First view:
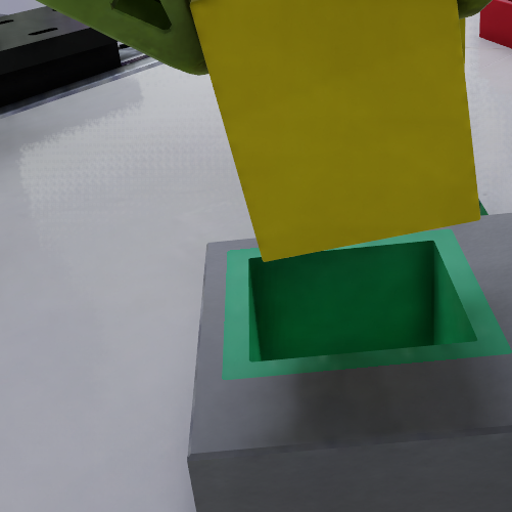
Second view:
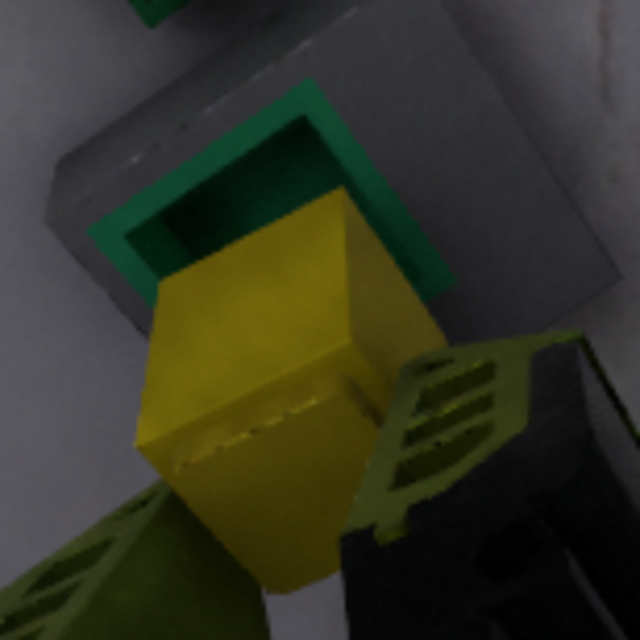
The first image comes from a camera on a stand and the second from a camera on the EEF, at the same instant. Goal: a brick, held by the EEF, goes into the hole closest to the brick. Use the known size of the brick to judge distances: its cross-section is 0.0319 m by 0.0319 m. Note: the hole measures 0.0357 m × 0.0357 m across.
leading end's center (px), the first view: (361, 190)
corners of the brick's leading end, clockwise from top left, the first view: (266, 165), (446, 127), (481, 220), (262, 263)
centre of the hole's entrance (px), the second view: (277, 256)
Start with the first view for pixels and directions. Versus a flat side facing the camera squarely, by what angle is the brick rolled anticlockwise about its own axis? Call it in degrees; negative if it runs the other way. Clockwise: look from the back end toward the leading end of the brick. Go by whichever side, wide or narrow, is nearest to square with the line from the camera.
-1
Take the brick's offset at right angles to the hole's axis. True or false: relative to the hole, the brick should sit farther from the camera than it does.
True
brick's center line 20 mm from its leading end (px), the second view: (306, 389)
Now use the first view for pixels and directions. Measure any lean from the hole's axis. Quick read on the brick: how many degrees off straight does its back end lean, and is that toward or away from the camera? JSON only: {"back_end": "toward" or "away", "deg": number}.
{"back_end": "toward", "deg": 5}
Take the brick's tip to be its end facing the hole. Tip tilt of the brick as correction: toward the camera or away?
As correction, the tip should be tilted 5° toward the camera.
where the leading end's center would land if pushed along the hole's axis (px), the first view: (366, 299)
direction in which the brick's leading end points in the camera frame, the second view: [-0.08, -0.56, 0.82]
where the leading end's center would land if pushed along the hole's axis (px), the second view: (296, 258)
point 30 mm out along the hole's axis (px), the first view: (341, 128)
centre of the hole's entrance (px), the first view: (350, 295)
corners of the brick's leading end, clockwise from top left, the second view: (158, 281), (342, 185), (446, 338), (272, 422)
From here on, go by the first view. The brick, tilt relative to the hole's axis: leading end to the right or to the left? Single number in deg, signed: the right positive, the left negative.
8
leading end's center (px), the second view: (305, 310)
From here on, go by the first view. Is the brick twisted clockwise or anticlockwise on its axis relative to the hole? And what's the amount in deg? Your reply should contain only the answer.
clockwise, 3 degrees
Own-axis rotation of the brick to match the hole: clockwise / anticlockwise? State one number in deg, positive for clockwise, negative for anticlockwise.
-3
